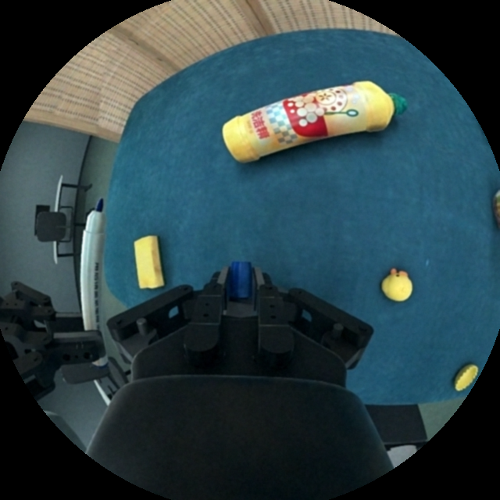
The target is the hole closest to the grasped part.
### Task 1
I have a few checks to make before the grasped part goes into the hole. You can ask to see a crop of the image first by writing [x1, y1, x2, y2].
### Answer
[190, 220, 290, 320]
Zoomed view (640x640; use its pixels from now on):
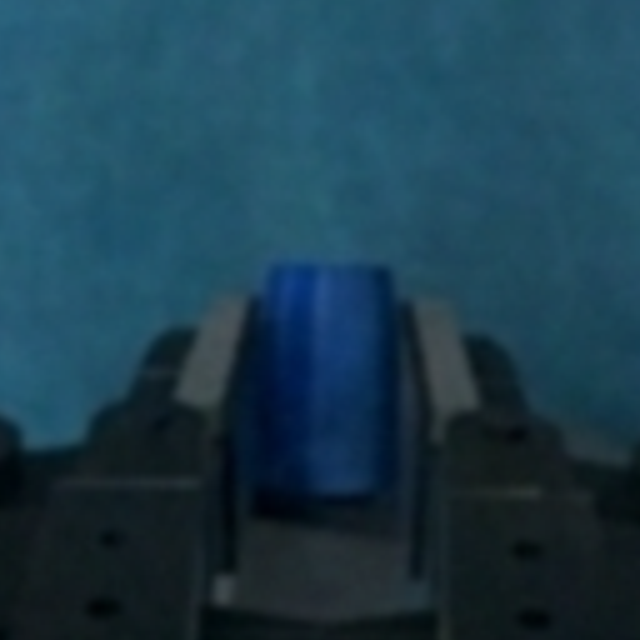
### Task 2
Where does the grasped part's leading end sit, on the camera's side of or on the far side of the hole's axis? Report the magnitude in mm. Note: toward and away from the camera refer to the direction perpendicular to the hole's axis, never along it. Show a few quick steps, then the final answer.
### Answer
Leading end at (325, 482), hole at (318, 471)
Gap along the axis ≈ 4.1 mm
Pushed straight in, it lands at (318, 509)
Its miss has a component of 36.5 px towards the camera
Scale that way ≈ 2.96 px/mm
Offset = 36.5 / 2.96 = 12.3 mm
Answer: camera's side, 12.3 mm
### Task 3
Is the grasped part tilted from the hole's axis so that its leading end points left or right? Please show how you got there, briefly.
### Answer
Leading end at (325, 482)
20 mm back along its center line: (328, 333)
If it were straight, that would be at (361, 344)
The difference has a component of 35.0 px left
At about 7.71 px/mm, that's 35.0 / 7.71 = 4.5 mm
Its rear end leans asin(4.5 / 20) = 13° that way, so its leading end points right
Answer: right
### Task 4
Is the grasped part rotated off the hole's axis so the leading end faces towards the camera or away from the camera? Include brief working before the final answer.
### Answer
If it were straight, the grasped part would be seen about 66° from end-on
It's seen about 80° from end-on
Its rear end leans 80 - 66 = 14° away from the camera, so its leading end points towards the camera
Answer: towards
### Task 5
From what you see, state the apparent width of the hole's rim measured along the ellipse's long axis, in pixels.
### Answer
138 px
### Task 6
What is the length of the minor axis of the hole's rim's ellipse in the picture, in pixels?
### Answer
55 px
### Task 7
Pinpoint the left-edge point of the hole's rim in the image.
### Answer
(252, 453)
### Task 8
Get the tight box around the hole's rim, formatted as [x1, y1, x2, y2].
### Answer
[251, 441, 385, 504]
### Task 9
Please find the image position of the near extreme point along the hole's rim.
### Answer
(311, 499)
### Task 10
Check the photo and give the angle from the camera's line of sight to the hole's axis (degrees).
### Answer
66 degrees
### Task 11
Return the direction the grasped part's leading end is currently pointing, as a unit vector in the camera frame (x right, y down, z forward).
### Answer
[-0.02, 1.00, -0.08]
